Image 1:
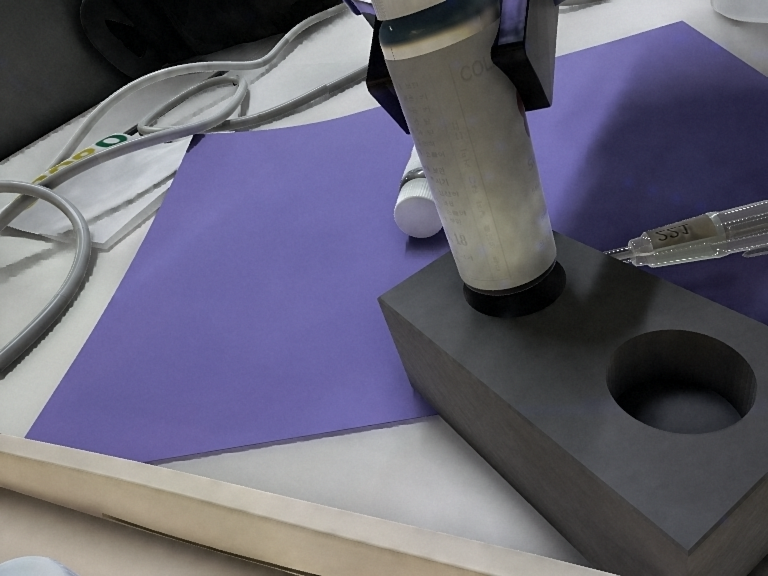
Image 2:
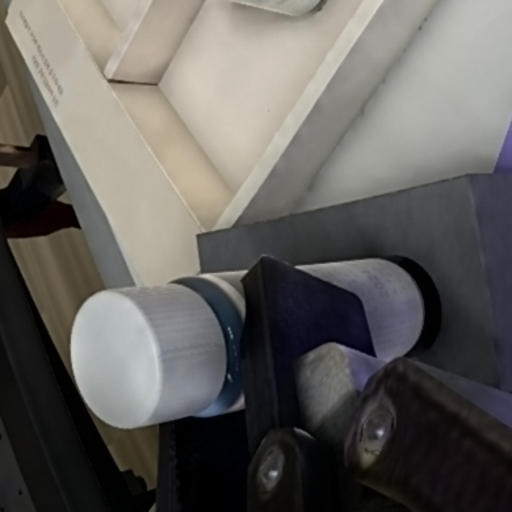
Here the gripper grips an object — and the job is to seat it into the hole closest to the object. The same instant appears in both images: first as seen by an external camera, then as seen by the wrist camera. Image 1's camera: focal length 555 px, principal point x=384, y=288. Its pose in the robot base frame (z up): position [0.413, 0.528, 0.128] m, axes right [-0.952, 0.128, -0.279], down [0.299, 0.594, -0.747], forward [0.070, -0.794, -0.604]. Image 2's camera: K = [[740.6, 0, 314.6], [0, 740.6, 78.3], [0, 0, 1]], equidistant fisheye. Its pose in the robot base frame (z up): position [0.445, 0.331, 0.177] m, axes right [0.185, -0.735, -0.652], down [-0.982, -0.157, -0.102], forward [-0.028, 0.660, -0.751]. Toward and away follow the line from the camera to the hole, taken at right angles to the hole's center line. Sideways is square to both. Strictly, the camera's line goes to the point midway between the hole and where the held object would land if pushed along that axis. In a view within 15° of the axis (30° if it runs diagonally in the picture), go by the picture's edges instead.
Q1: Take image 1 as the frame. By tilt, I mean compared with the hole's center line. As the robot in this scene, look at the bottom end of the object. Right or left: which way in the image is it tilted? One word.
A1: right
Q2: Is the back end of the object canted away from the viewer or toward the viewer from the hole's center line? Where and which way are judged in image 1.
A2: away
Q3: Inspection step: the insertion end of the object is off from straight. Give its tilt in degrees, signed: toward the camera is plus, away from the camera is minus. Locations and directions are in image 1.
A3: 4°
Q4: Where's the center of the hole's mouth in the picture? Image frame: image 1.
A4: x=513, y=282
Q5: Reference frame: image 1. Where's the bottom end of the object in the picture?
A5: x=509, y=268
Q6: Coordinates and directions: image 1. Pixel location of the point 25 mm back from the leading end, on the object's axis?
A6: x=483, y=180
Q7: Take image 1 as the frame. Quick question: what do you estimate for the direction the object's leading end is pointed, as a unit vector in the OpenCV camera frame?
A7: [0.35, 0.77, 0.53]
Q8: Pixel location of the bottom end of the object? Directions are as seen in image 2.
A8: x=381, y=309
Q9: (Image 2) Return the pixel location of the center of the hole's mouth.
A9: x=394, y=309
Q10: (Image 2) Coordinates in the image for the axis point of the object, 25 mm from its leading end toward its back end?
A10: x=318, y=323
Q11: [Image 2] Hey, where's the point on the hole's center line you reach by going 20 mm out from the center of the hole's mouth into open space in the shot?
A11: x=340, y=322
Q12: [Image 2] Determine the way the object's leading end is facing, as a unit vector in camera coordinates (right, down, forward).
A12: [0.57, 0.15, 0.80]
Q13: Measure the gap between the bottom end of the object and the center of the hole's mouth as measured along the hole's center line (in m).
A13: 0.0049
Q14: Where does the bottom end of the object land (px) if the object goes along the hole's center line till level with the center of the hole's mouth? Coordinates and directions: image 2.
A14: x=393, y=306
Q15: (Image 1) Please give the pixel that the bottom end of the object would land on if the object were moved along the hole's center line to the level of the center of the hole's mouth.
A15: x=511, y=283
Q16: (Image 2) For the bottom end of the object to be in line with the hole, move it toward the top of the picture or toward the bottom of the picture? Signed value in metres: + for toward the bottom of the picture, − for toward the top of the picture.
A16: 0.0005
